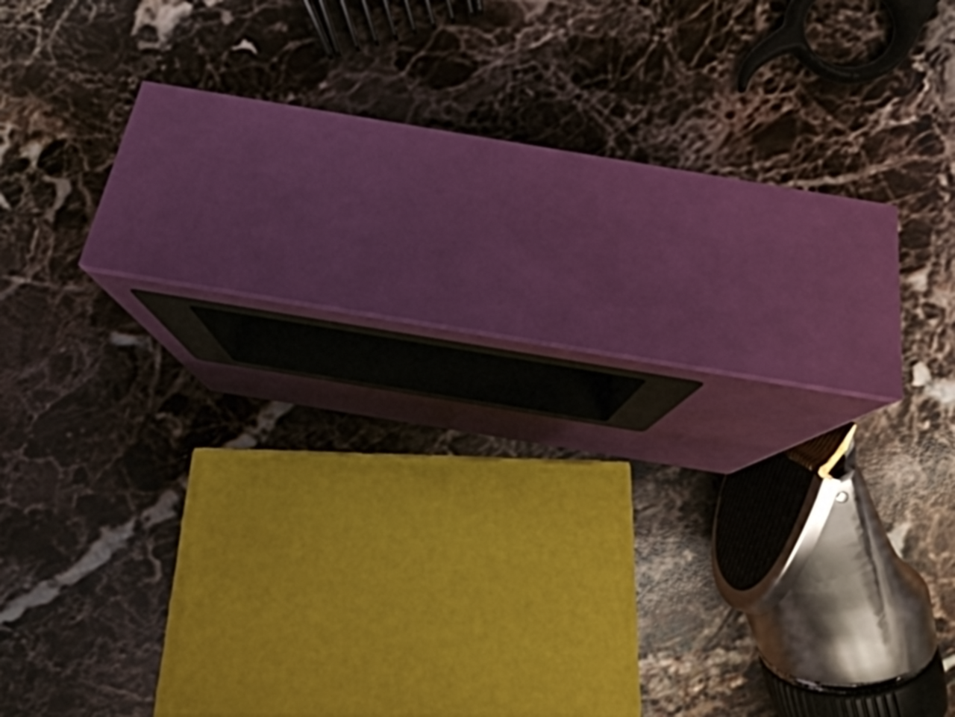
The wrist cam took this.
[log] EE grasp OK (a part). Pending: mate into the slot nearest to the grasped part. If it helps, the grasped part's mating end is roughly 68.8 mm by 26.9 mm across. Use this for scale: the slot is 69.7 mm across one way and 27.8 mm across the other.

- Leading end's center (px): [416, 467]
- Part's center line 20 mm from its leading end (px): [410, 589]
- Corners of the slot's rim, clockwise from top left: [187, 304], [647, 379], [606, 421], [233, 361]
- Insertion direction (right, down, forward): [0.15, -0.94, 0.31]
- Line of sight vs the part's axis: 80°
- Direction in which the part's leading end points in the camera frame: [0.02, -0.95, 0.32]
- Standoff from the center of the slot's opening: 15 mm
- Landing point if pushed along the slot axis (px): [430, 386]
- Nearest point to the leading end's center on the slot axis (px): [403, 456]
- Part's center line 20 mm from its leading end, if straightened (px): [395, 587]
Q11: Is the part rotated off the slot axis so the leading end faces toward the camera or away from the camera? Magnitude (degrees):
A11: 1° away
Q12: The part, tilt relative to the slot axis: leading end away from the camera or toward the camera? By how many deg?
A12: 1° away
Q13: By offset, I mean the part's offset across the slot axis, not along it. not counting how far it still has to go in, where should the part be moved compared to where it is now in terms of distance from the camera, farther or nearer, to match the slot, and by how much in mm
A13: nearer, 9 mm
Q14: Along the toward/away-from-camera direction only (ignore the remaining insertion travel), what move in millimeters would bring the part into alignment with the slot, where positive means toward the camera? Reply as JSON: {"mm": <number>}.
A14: {"mm": 9}
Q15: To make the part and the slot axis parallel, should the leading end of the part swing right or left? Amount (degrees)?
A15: 7° right
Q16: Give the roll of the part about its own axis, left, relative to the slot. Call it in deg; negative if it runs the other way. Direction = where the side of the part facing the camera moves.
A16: 0
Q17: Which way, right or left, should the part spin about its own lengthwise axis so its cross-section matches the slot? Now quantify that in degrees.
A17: 0°
